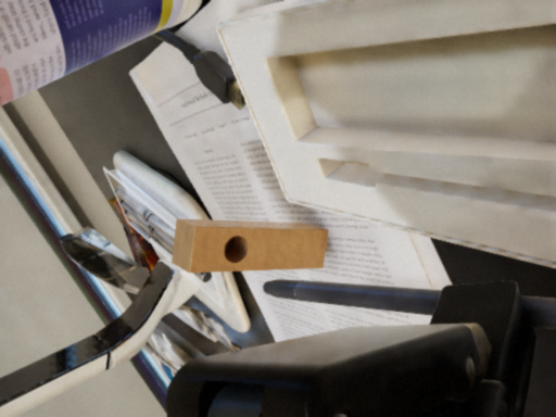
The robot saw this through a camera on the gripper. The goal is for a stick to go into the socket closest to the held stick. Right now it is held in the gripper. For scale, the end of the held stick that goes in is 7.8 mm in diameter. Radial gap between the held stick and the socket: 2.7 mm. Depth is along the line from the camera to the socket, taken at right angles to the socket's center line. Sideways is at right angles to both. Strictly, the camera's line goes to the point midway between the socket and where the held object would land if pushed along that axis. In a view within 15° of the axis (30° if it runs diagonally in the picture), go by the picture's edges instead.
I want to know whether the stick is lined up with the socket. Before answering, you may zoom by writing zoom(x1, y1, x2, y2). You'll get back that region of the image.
zoom(180, 210, 300, 330)
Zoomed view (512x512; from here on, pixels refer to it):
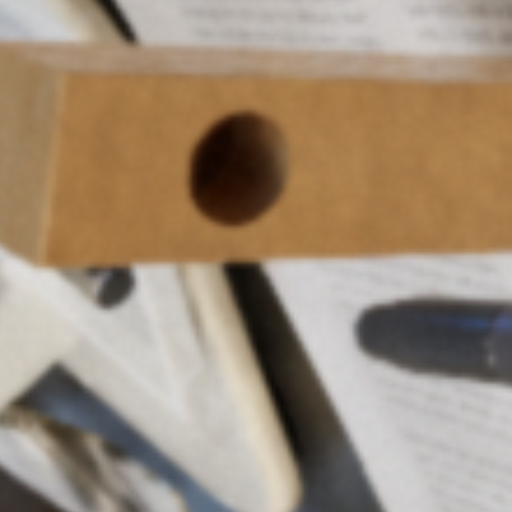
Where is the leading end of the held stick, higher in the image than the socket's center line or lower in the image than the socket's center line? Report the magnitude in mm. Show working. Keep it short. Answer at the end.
Leading end at (367, 330), socket at (240, 169)
Gap along the axis ≈ 29.8 mm
Pushed straight in, it lands at (216, 254)
Its miss has a component of 87.3 px down in the image
Scale that way ≈ 8.93 px/mm
Offset = 87.3 / 8.93 = 9.8 mm
=> Lower, 9.8 mm
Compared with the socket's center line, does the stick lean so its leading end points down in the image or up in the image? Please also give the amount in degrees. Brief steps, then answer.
Leading end at (367, 330)
10 mm back along its center line: (434, 336)
If it were straight, that would be at (425, 359)
The difference has a component of 24.6 px up in the image
At about 10.21 px/mm, that's 24.6 / 10.21 = 2.4 mm
Its tail end leans asin(2.4 / 10) = 14° that way, so its leading end points down in the image
=> Down, 14°
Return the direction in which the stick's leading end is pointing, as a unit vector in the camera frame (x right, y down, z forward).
[-0.68, 0.05, 0.73]
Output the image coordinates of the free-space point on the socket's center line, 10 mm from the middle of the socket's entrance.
(288, 190)
